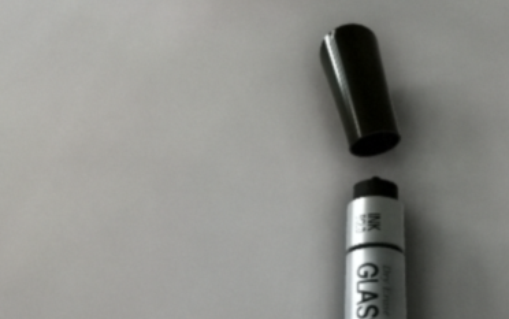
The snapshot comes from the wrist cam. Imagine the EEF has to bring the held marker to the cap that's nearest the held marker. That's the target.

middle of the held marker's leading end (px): [375, 176]
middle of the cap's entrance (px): [375, 144]
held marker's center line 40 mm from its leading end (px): [375, 316]
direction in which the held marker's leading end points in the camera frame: [-0.01, -0.84, 0.54]
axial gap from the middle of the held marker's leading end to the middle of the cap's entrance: 9.2 mm
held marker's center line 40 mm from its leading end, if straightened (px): [411, 312]
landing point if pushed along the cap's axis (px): [368, 149]
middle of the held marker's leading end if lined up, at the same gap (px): [382, 171]
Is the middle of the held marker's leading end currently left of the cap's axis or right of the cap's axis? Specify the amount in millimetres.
left, 2.5 mm
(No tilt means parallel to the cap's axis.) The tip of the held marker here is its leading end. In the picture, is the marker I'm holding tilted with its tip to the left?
No
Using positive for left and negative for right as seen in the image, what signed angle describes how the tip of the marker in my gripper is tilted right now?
-13°
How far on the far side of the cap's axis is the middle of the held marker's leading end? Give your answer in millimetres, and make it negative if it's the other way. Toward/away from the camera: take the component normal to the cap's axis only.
+2.4
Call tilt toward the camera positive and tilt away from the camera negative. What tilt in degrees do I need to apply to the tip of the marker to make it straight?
+4°
